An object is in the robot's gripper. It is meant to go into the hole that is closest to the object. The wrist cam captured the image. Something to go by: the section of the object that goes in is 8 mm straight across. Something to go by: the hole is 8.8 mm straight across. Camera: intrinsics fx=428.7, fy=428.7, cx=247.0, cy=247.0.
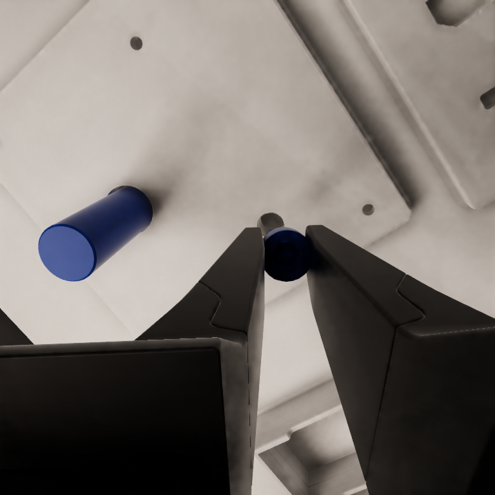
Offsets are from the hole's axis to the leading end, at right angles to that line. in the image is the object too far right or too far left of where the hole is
too far right

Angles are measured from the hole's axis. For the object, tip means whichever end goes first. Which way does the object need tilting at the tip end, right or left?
Right

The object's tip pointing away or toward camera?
away

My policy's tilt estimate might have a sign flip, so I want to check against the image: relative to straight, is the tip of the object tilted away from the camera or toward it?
The tip is tilted away from the camera.

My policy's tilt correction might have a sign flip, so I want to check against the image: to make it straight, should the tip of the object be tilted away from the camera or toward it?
The tip should be tilted toward the camera.
